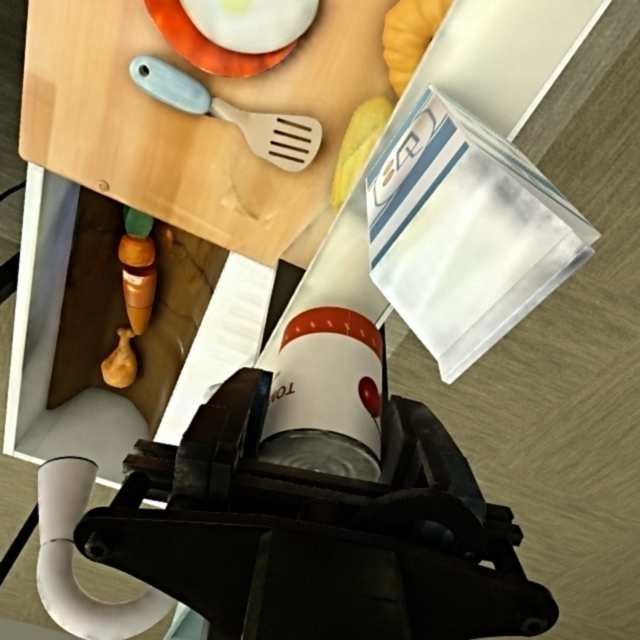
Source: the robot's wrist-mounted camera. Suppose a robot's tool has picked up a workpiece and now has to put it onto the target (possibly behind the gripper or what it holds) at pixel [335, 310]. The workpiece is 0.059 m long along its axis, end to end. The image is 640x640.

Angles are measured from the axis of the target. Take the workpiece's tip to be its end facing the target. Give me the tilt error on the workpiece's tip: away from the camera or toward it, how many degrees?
Toward the camera, 7°
